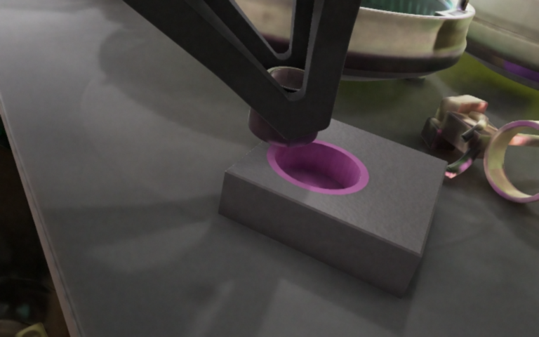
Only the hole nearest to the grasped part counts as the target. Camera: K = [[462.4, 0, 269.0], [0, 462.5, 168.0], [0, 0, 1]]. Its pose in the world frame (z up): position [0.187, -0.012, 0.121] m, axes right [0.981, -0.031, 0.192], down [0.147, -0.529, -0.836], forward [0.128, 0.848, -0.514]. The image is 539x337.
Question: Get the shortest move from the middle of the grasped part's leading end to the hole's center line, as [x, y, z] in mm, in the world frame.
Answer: [12.8, -11.3, 0.0]

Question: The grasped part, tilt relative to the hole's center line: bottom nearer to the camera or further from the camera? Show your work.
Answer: Bottom at (282, 128)
10 mm back along its center line: (287, 102)
If it were straight, that would be at (288, 102)
The difference has a component of 1.0 px nearer to the camera
At about 1.16 px/mm, that's 1.0 / 1.16 = 0.9 mm
Its upper end leans asin(0.9 / 10) = 5° that way, so its bottom points further from the camera
So: Further

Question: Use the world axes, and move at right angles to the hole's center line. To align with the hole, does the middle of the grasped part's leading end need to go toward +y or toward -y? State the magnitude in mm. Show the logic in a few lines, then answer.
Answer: Move to the right ≈ 14.8 mm, along [0.98, -0.21, 0.00]
Move further from the camera ≈ -8.4 mm, along [0.21, 0.98, 0.00]
y: 14.8 × -0.21 + -8.4 × 0.98 = -11.3 mm
So: -y, 11.3 mm

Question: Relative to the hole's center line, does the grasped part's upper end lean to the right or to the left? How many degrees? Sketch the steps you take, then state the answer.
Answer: Bottom at (282, 128)
10 mm back along its center line: (287, 102)
If it were straight, that would be at (288, 102)
The difference has a component of 0.5 px to the left
At about 2.97 px/mm, that's 0.5 / 2.97 = 0.2 mm
Its upper end leans asin(0.2 / 10) = 1° that way, so its bottom points to the right
So: Left, 1°

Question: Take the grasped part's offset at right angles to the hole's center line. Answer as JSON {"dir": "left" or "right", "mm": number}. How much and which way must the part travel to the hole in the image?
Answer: {"dir": "right", "mm": 14.8}

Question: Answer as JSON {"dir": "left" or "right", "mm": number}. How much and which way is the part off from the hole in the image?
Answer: {"dir": "left", "mm": 14.8}

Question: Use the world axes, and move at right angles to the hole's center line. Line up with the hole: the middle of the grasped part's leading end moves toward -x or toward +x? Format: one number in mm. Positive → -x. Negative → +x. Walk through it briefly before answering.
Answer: Move to the right ≈ 14.8 mm, along [0.98, -0.21, 0.00]
Move further from the camera ≈ -8.4 mm, along [0.21, 0.98, 0.00]
x: 14.8 × 0.98 + -8.4 × 0.21 = 12.7 mm
So: -12.7

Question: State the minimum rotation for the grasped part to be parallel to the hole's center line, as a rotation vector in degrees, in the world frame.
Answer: [-4, 2, 0]

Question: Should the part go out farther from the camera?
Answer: No
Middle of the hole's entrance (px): (318, 163)
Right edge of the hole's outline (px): (361, 174)
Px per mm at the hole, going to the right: 3.0
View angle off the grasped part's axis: 60°
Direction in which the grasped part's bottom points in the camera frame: [-0.16, 0.80, 0.58]
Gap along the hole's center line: 5.4 mm
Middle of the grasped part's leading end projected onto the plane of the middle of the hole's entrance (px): (279, 141)
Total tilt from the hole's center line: 5°
